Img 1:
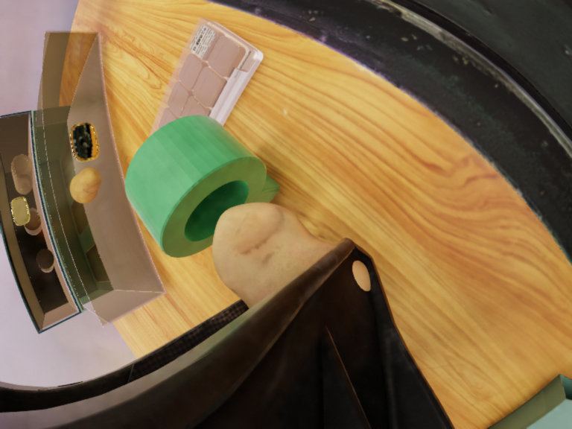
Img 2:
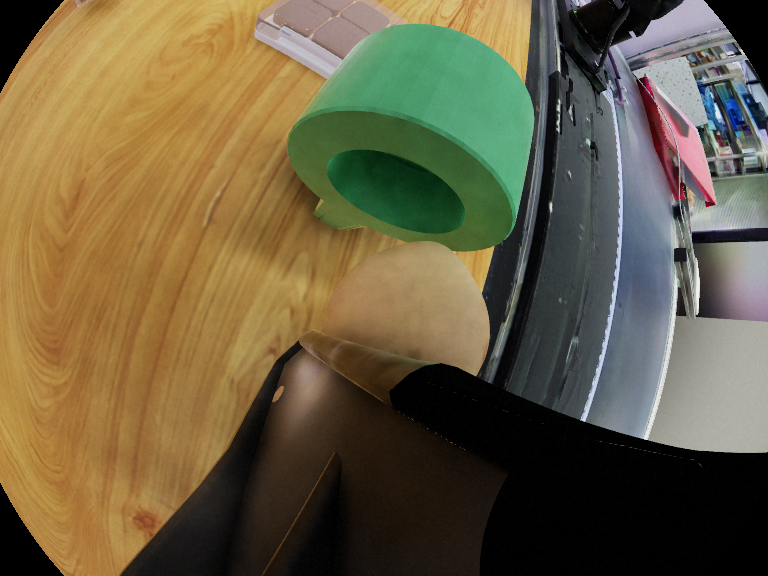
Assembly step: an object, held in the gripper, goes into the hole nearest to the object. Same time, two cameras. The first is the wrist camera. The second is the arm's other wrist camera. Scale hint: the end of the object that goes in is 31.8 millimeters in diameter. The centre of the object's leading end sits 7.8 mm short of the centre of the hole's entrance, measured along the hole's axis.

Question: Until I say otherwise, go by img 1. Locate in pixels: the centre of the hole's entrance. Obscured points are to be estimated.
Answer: (218, 212)

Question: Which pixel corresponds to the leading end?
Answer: (224, 213)

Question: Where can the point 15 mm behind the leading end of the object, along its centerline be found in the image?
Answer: (254, 244)

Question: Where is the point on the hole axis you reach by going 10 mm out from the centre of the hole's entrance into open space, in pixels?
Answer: (234, 230)

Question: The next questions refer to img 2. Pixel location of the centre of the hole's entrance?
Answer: (393, 197)

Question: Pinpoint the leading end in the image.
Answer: (438, 245)

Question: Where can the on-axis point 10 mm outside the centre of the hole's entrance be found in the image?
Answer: (377, 236)

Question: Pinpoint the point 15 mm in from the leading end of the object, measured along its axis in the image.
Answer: (412, 314)

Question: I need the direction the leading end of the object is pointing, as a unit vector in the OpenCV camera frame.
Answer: [0.37, -0.92, 0.14]

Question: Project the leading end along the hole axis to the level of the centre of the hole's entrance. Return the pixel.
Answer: (449, 213)

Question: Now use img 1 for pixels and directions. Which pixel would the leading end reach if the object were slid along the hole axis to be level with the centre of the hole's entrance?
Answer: (211, 198)

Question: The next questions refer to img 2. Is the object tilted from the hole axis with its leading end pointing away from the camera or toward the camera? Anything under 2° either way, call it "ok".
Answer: ok

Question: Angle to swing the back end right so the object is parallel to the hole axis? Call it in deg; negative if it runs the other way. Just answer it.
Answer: 0

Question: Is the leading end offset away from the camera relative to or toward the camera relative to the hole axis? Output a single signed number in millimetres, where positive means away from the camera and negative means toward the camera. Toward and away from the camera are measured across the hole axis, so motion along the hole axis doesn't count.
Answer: -2.9

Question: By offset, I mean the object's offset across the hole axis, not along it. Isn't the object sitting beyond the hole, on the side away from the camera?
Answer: No
